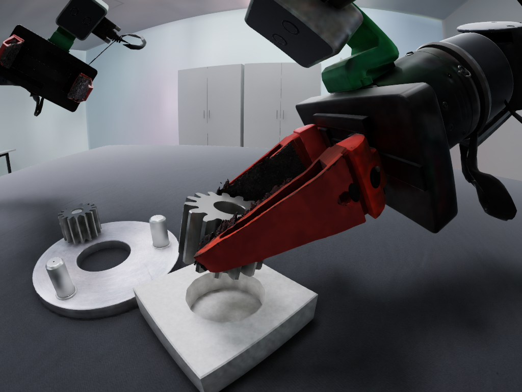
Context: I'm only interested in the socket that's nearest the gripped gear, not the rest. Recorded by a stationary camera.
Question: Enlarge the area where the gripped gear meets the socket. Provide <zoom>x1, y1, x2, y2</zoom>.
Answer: <zoom>120, 162, 350, 392</zoom>
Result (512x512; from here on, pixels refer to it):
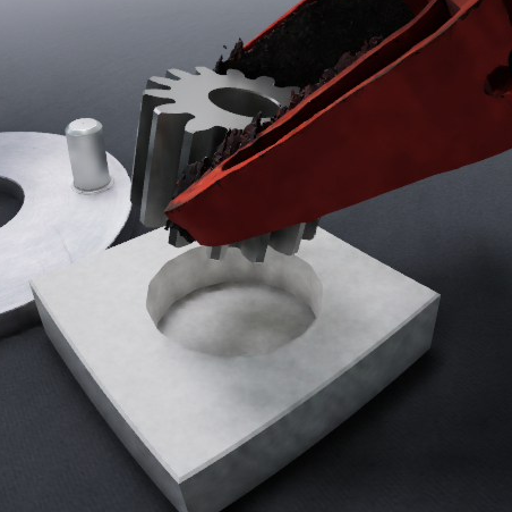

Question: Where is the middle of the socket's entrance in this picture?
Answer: (234, 292)

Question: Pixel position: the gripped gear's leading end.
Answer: (224, 205)

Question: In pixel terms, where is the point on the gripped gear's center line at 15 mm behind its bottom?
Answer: (236, 146)

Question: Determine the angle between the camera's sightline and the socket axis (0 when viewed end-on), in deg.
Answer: 49

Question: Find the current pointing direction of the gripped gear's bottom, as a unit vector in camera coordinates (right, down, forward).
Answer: [-0.23, 0.93, 0.28]

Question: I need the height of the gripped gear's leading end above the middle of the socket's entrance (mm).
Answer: 27.9

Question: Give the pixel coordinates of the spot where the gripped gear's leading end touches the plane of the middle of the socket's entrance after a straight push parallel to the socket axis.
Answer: (231, 298)

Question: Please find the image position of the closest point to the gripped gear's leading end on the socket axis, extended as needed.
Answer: (227, 199)

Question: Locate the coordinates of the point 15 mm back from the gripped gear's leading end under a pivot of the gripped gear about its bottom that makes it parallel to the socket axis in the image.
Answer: (220, 145)

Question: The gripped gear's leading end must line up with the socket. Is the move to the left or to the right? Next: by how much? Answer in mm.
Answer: 0.8 mm right

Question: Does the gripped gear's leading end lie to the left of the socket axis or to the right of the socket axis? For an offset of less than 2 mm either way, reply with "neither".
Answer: neither

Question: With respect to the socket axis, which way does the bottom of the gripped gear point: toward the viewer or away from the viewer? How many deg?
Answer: 1° toward

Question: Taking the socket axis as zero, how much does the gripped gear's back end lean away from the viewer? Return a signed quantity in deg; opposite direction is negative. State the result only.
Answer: +1

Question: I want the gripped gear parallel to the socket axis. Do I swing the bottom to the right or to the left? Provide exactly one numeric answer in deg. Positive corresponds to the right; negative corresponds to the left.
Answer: +13

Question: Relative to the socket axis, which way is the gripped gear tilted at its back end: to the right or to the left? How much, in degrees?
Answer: 13° right

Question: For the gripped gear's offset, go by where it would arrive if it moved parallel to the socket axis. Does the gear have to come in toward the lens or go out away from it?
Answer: out

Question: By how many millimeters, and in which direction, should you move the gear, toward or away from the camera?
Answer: 2.4 mm away from the camera
